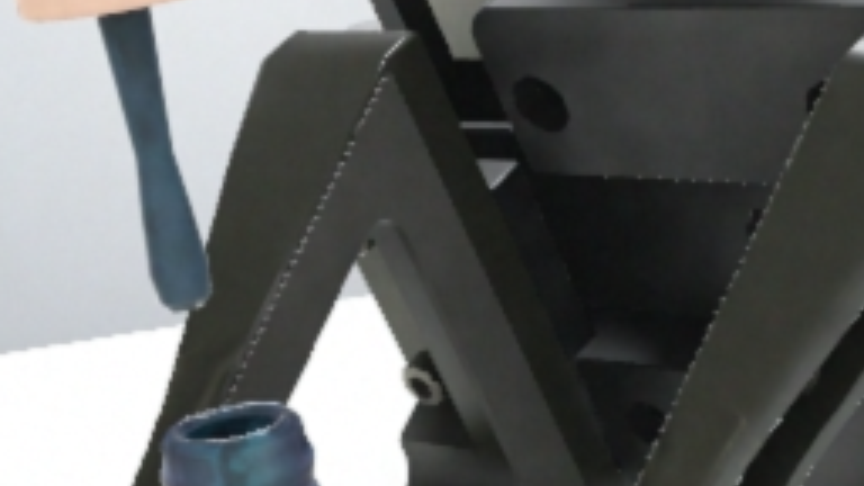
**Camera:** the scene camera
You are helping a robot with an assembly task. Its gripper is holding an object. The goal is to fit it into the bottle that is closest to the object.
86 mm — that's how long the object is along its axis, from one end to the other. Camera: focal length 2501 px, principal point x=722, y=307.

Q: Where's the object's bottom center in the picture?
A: x=187, y=308

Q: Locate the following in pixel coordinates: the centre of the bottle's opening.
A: x=229, y=423

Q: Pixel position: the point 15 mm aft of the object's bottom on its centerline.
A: x=148, y=126

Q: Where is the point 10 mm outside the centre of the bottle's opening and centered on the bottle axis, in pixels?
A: x=207, y=305

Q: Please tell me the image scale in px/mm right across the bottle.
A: 12.6

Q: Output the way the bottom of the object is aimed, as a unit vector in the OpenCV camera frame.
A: [0.15, 0.96, 0.25]

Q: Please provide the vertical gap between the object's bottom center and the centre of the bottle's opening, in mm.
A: 9.8

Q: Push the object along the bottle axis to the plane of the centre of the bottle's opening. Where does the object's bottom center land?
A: x=210, y=424

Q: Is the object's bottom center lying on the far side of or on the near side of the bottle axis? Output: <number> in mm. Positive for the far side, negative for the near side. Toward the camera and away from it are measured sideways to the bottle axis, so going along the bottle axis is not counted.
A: 0.8

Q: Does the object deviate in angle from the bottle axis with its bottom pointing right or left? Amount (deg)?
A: 1 degree right

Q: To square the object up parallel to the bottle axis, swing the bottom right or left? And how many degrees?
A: 1 degree left
